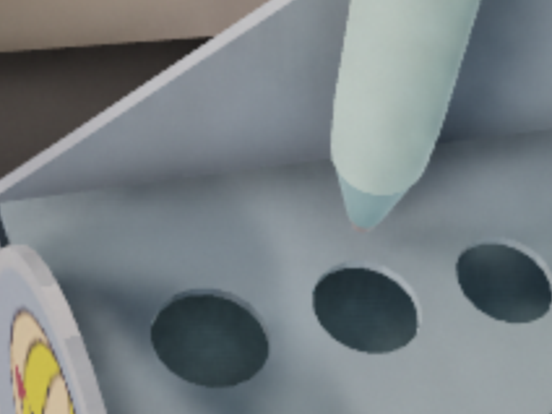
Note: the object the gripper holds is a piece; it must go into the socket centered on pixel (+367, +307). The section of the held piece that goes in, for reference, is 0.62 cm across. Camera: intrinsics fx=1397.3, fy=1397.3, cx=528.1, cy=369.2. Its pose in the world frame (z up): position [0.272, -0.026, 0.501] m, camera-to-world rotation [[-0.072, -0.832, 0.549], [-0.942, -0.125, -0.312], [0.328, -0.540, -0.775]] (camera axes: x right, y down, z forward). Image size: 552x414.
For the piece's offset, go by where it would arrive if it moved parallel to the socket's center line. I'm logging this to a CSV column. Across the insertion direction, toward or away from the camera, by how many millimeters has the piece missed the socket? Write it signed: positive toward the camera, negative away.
-7.5
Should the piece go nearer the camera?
Yes
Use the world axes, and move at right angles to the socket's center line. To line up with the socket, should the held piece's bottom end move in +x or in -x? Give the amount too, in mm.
-x, 8.2 mm
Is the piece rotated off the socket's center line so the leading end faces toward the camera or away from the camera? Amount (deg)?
away, 11°
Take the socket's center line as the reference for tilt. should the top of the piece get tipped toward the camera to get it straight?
no
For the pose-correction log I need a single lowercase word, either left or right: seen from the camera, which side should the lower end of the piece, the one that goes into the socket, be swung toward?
left
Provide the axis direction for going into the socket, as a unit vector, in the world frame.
[0.00, 0.00, -1.00]
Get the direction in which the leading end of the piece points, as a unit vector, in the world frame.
[0.17, -0.12, -0.98]
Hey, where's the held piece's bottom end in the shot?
(362, 223)
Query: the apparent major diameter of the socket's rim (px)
112 px
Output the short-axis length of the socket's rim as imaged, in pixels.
87 px
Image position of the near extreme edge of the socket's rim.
(351, 349)
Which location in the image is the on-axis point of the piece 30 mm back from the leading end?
(402, 52)
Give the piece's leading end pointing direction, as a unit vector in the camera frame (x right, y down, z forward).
[-0.22, 0.41, 0.89]
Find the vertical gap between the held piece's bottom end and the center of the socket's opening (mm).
3.5 mm
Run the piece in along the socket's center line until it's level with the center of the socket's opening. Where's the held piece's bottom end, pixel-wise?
(354, 243)
